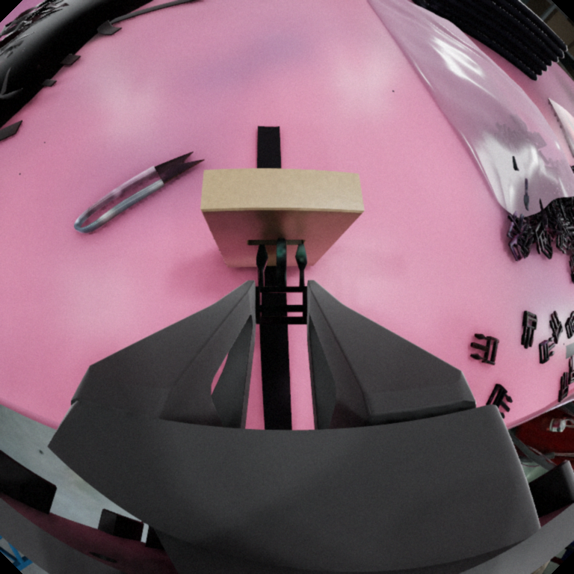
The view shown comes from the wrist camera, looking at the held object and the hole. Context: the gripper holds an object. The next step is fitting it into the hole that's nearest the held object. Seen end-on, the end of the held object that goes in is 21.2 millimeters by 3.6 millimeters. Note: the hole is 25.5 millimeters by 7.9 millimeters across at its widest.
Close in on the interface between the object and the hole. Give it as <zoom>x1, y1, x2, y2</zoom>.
<zoom>190, 180, 350, 340</zoom>
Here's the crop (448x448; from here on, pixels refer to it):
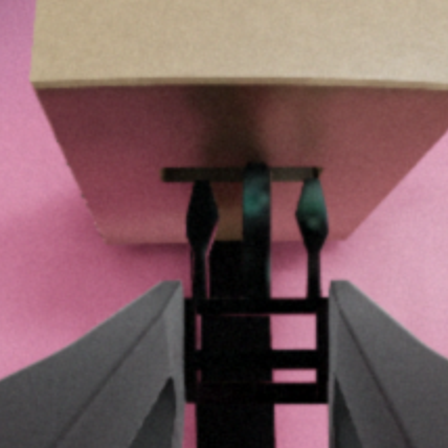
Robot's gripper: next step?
Tilt the object's back end 2° to the right and 3° nearer to the camera, pivoting on its leading end. Twist it 9° clockwise, as seen from its back end. Move the object 2.5 mm to the left and 5.2 mm further from the camera. Then guide it straight in.
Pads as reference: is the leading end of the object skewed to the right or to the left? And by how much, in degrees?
0°
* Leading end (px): (257, 164)
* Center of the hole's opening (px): (241, 174)
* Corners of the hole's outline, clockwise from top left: (159, 167), (325, 166), (316, 181), (160, 182)
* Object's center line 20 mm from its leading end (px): (256, 297)
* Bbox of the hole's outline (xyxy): [159, 166, 325, 182]
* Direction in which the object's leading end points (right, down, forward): [0.00, -1.00, 0.08]
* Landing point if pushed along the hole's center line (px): (257, 163)
